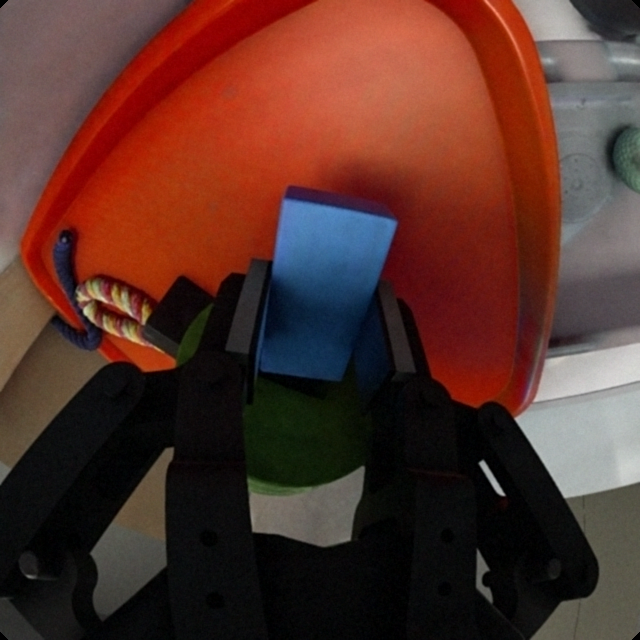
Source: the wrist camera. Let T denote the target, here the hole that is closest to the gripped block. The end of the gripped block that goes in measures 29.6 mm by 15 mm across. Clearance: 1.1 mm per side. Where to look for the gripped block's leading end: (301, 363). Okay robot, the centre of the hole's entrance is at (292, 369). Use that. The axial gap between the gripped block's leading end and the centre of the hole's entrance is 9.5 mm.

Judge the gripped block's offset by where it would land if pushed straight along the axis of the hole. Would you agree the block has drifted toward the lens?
Yes
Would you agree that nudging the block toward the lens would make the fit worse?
Yes
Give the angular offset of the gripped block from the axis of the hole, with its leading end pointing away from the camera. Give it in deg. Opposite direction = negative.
-13
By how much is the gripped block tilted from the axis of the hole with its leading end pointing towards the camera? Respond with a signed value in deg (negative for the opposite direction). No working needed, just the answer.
13
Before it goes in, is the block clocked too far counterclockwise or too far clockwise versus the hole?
counterclockwise
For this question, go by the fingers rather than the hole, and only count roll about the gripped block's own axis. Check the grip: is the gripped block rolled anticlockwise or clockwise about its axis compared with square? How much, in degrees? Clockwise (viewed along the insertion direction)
clockwise, 2 degrees
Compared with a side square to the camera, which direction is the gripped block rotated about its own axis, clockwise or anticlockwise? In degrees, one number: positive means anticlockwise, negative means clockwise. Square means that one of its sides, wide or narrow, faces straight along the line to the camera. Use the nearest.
7
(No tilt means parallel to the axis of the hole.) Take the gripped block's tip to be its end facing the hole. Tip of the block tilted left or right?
Right
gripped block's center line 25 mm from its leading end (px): (313, 308)
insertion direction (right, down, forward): [-0.27, 0.59, 0.76]
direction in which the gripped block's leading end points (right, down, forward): [-0.20, 0.78, 0.59]
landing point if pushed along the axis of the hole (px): (295, 374)
